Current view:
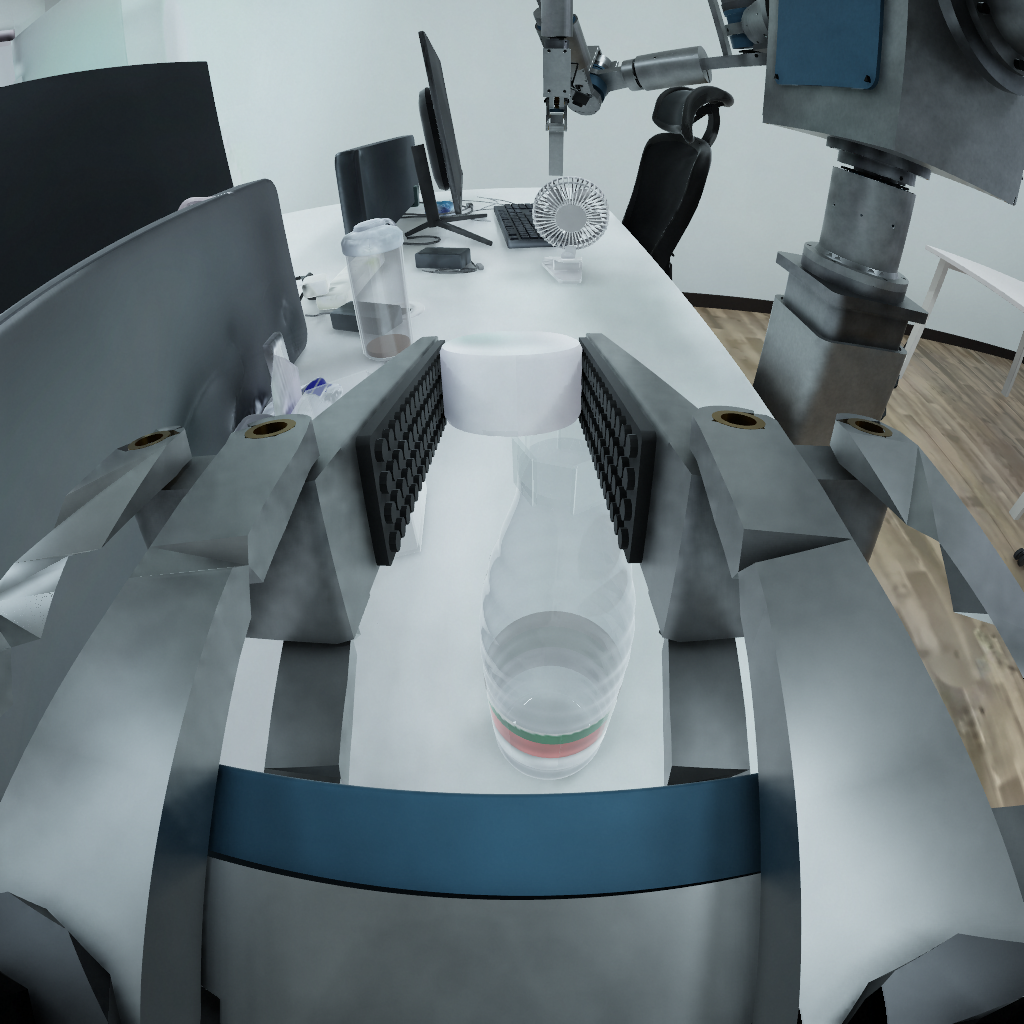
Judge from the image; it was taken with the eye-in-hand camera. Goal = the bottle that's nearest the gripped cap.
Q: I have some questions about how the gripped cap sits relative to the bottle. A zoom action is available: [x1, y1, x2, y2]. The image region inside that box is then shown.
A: [320, 260, 650, 590]
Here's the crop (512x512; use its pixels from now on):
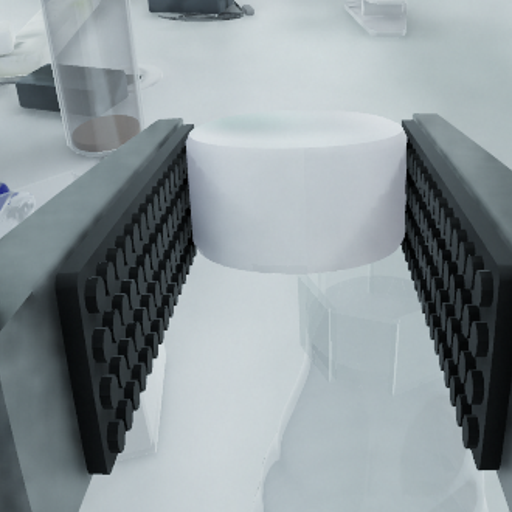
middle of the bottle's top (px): (382,269)
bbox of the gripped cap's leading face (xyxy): [195, 214, 403, 279]

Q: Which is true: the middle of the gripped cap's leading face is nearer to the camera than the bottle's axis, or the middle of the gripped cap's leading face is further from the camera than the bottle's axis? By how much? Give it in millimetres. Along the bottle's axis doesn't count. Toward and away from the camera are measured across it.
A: 1.0 mm nearer

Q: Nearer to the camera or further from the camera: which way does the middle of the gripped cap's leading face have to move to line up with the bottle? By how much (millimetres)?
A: 1.0 mm further

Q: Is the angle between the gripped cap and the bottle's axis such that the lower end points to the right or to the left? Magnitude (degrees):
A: 1° right

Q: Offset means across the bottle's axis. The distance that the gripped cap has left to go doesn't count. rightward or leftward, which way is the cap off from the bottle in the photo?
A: leftward

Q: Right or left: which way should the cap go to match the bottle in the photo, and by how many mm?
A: Right, 13.5 mm
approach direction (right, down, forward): [0.03, 0.71, 0.70]
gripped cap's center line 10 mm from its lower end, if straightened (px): (297,188)

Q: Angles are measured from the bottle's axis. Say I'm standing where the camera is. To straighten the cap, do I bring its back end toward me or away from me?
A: Toward

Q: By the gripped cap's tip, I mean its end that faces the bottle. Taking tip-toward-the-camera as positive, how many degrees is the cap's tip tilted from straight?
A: 16 degrees
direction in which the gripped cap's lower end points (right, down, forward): [0.02, 0.88, 0.48]
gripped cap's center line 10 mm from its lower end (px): (297,181)
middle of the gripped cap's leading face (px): (298,242)
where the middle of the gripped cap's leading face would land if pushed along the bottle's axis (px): (299,272)
